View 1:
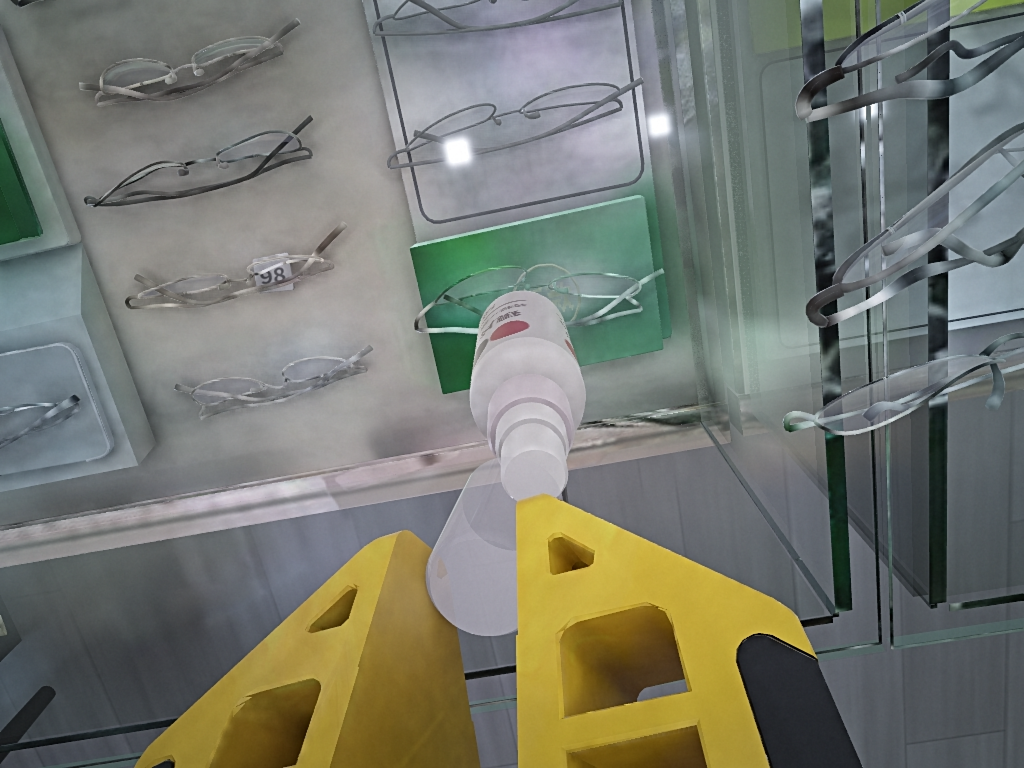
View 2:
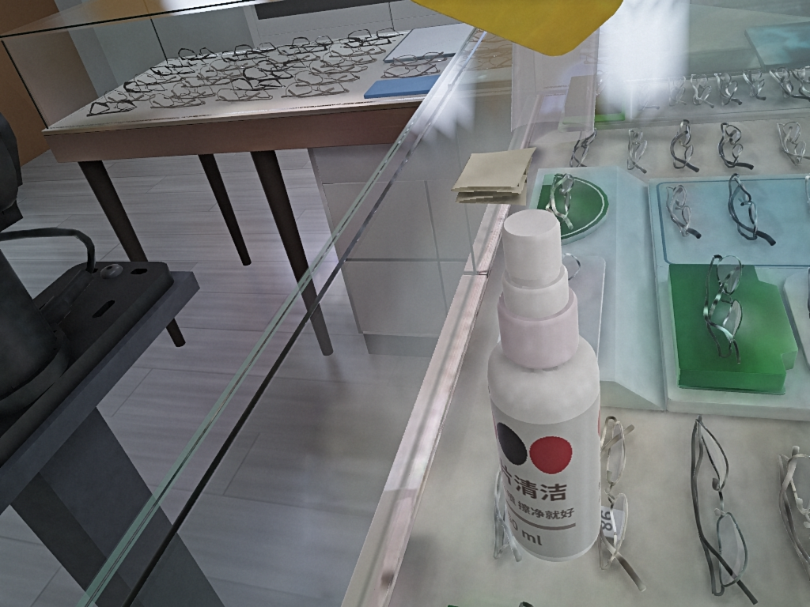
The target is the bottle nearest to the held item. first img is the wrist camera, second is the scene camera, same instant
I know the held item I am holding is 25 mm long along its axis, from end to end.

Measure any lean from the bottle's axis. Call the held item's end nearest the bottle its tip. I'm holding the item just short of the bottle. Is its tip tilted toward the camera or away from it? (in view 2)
Toward the camera.

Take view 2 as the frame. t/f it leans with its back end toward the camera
false

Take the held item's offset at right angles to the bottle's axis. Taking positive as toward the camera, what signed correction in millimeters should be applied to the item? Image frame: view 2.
+2.3 mm

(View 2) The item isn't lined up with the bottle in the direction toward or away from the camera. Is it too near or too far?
Too far

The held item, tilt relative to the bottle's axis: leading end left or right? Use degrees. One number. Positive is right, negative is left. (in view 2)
-5

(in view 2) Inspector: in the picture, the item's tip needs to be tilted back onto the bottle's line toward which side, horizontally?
Right

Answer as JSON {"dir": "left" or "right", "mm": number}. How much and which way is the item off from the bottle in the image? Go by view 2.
{"dir": "right", "mm": 5.5}
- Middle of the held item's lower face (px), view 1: (512, 504)
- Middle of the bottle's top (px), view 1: (534, 478)
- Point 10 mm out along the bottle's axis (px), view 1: (535, 503)
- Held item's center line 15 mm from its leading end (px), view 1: (496, 550)
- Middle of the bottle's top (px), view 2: (530, 221)
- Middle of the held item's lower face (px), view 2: (551, 131)
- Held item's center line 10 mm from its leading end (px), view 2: (553, 80)
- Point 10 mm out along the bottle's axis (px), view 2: (527, 180)
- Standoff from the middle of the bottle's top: 19.2 mm
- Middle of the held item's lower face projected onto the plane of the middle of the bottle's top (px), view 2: (555, 214)
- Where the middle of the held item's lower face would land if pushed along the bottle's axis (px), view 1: (513, 455)

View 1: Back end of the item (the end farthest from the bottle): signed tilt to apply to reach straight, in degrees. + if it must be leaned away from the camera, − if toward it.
3°

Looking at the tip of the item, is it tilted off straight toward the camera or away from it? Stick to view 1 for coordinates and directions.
Away
